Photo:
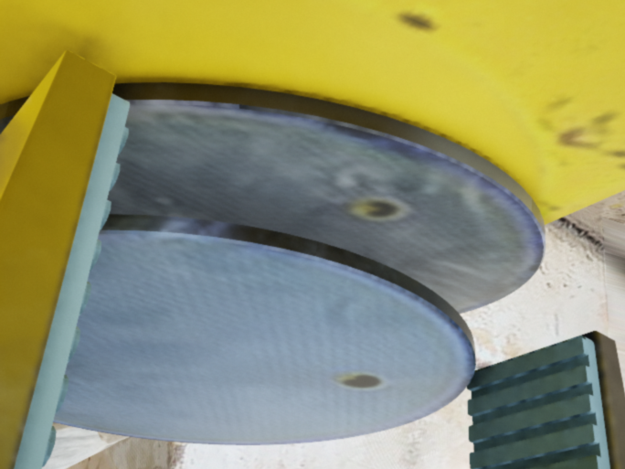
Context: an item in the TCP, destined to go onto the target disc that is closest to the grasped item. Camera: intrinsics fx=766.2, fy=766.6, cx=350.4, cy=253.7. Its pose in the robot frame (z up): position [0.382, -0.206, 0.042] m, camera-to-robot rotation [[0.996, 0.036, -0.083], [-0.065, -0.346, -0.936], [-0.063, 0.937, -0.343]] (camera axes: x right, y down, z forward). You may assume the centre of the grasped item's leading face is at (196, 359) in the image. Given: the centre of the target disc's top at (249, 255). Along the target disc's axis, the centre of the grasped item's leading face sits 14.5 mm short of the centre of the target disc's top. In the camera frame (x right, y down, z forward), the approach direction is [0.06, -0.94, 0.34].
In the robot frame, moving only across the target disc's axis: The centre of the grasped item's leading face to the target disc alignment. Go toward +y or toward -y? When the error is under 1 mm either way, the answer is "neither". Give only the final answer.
+y
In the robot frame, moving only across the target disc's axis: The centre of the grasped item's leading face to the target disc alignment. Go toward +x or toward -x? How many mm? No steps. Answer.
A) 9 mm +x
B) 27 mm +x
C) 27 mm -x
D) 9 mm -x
A
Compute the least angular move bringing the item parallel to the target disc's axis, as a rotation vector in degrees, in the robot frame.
[8, -3, 0]
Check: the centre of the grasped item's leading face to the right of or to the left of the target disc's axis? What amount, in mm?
left, 6 mm
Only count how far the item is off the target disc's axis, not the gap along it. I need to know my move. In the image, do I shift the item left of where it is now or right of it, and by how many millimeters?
Right of it, 6 mm
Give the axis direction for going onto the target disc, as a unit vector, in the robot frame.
[0.00, 0.00, -1.00]
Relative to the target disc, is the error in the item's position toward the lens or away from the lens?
Away from the lens
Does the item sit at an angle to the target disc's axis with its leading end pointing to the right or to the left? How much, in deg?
left, 0.8°
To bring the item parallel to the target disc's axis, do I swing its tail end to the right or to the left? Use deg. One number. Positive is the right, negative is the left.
-0.8
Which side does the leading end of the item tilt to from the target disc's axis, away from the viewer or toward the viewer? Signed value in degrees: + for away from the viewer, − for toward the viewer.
8.9
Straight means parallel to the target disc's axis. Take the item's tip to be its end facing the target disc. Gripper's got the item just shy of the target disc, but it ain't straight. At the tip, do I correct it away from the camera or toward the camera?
Toward
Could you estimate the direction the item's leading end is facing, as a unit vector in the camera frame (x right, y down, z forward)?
[0.02, -0.88, 0.48]
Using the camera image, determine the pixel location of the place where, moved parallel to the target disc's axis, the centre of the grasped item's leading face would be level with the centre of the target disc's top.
(207, 272)
